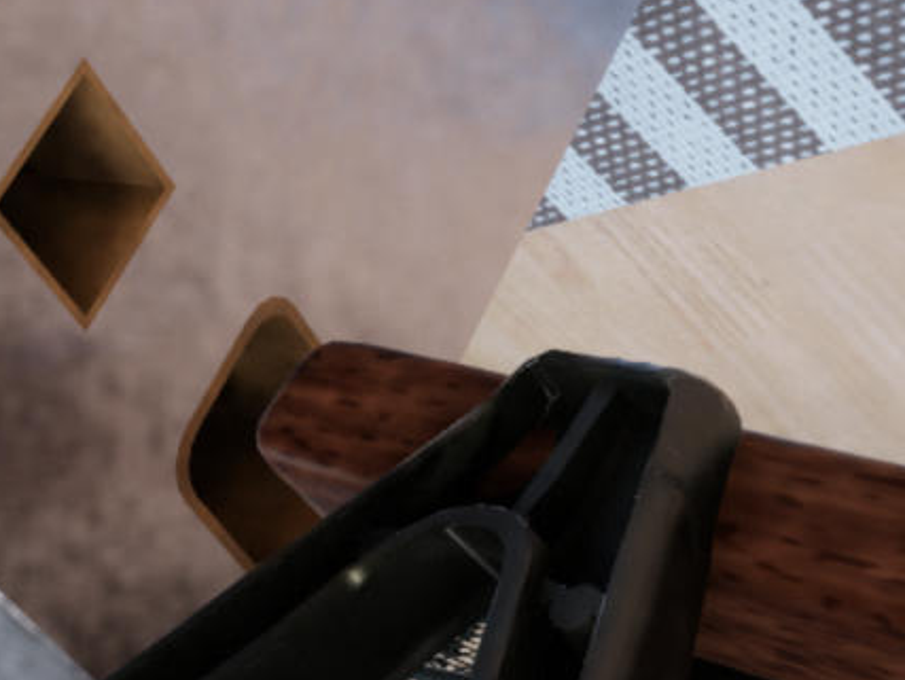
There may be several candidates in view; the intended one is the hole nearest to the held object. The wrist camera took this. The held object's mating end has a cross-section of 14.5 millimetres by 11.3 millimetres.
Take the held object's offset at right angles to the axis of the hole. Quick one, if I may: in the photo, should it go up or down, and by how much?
Down, 1.8 mm
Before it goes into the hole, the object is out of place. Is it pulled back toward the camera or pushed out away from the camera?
Pulled back
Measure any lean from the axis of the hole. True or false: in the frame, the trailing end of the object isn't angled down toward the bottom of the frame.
False
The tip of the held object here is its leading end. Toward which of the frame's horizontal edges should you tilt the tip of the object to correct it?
Toward the bottom edge
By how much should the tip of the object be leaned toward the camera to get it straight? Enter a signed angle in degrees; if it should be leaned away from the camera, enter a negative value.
15°
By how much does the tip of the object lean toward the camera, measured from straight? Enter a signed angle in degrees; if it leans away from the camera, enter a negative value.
-15°
